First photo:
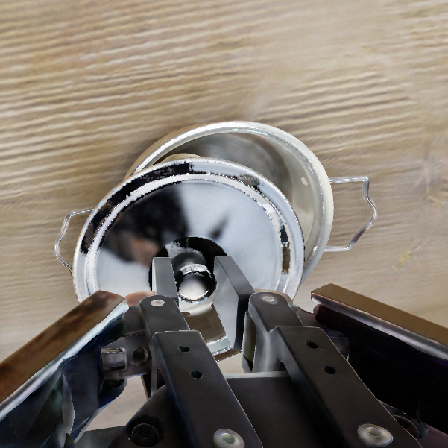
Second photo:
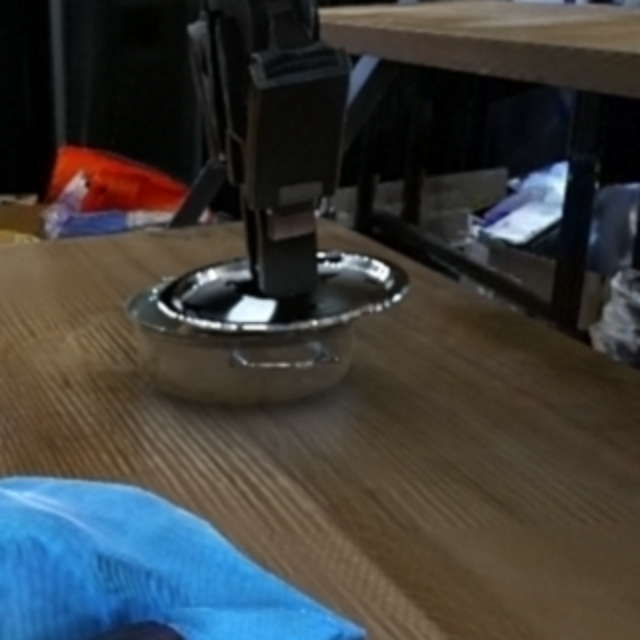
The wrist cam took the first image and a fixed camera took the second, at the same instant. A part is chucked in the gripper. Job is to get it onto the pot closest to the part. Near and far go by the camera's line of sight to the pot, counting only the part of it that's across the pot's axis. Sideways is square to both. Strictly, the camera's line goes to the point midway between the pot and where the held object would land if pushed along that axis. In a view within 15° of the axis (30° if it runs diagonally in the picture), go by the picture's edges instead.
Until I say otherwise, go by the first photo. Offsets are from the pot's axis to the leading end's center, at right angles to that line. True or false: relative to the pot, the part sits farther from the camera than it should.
True

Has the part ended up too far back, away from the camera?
Yes

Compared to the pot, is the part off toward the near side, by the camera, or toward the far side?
Toward the far side, 2.9 mm.

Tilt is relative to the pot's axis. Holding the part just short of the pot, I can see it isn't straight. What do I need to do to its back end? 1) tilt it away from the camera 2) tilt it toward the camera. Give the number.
1

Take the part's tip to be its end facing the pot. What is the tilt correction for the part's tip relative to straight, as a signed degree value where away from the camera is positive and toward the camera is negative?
-5°

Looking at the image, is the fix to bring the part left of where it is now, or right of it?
The fix is to bring it right.

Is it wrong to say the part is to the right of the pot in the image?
Yes

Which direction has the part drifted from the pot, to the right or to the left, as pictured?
It has drifted to the left.
